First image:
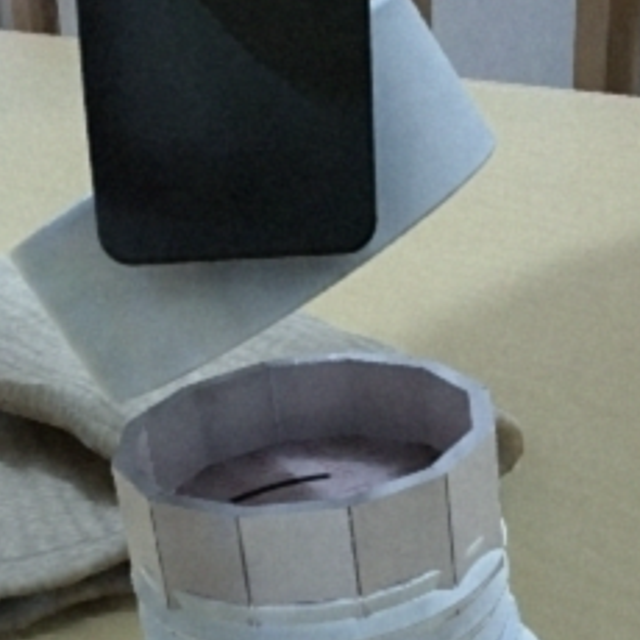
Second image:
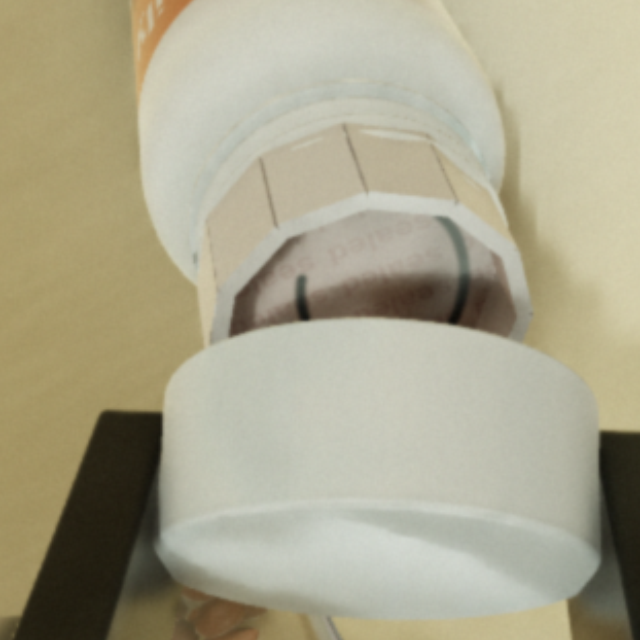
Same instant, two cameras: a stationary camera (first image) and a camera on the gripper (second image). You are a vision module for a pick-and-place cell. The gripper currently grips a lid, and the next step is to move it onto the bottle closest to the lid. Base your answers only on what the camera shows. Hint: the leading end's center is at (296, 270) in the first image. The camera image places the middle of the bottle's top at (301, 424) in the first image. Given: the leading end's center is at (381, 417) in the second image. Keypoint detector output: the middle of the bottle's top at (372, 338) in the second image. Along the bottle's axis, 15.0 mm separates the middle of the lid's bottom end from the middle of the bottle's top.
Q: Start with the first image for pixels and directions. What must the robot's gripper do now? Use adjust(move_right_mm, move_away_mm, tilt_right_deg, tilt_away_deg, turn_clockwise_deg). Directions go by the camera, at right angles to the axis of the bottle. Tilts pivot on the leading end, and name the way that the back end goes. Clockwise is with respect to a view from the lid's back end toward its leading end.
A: adjust(-1.5, -2.3, 25, -10, 0)
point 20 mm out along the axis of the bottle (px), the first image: (274, 229)
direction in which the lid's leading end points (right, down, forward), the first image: [0.55, 0.80, 0.24]
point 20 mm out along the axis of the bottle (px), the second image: (410, 460)
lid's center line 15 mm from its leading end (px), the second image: (375, 557)
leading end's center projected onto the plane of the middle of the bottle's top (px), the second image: (355, 328)
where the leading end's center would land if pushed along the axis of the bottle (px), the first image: (315, 413)
